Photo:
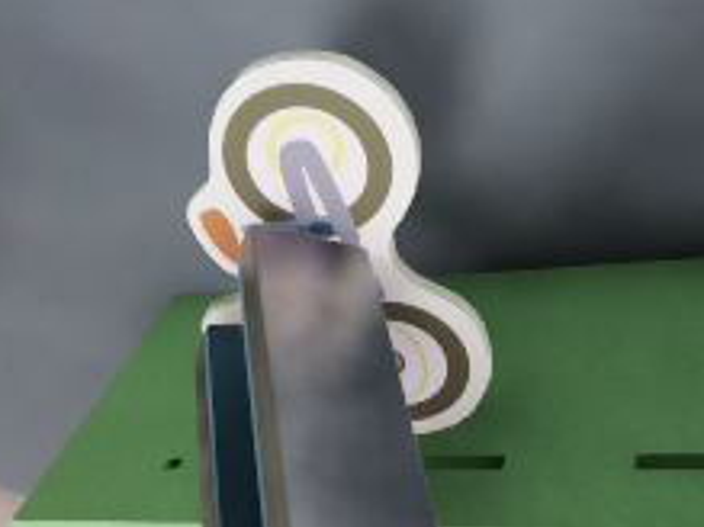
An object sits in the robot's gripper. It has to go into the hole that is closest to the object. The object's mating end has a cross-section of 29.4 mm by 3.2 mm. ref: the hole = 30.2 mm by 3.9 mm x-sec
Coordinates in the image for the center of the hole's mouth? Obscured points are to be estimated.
(424, 462)

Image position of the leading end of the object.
(423, 428)

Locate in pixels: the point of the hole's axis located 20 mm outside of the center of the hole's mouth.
(398, 377)

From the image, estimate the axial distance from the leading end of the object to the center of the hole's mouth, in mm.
10.3

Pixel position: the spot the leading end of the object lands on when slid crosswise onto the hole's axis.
(411, 420)

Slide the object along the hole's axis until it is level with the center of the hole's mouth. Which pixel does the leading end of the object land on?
(436, 470)

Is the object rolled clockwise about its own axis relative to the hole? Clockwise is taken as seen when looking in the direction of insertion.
no

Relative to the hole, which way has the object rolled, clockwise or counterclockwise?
counterclockwise

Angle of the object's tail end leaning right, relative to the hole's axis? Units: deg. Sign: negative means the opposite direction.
-1

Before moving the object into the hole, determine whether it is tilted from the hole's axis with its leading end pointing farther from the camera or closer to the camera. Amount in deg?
0°

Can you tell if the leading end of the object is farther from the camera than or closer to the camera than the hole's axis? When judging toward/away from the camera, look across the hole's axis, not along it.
closer

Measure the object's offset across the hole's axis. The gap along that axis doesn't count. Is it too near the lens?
Yes
